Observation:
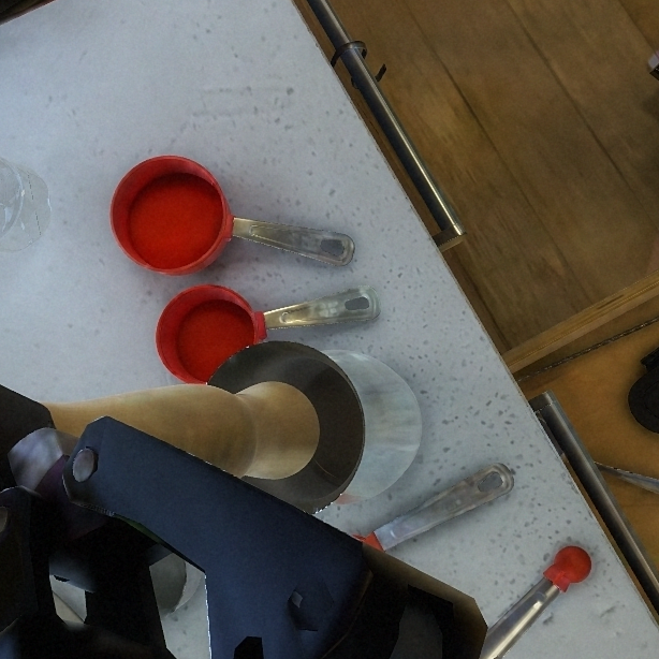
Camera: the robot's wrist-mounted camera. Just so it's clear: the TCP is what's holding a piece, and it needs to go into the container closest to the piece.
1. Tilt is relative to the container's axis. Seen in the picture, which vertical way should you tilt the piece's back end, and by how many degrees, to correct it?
Up, 2°
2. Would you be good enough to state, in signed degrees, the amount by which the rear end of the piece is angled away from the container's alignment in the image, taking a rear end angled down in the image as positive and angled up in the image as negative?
+2°
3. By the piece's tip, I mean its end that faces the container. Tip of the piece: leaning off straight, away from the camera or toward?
Away
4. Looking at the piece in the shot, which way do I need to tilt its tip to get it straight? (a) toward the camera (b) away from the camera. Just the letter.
a
